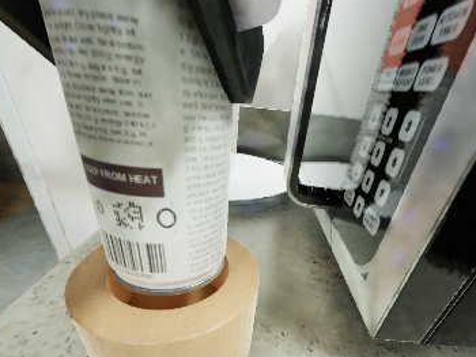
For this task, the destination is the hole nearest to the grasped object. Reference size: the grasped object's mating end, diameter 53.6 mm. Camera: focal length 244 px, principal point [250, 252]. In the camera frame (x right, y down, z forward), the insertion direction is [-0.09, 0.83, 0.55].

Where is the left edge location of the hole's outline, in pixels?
[106, 274]

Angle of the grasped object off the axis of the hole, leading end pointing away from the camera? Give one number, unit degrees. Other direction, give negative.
-0.9

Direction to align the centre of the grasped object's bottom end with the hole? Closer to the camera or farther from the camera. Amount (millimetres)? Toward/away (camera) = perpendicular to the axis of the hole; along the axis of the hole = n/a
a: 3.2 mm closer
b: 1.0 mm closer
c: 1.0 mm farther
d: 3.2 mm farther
a

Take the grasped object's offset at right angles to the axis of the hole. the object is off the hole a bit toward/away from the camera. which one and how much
away, 3.2 mm

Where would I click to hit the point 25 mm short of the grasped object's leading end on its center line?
[167, 214]

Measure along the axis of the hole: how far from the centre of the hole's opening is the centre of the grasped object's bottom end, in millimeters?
1.6 mm

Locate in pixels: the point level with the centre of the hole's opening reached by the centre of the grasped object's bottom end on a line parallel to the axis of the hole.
[171, 262]

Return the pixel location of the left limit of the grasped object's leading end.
[112, 266]

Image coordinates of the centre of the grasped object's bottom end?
[171, 260]

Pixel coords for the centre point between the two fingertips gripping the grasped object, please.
[171, 75]
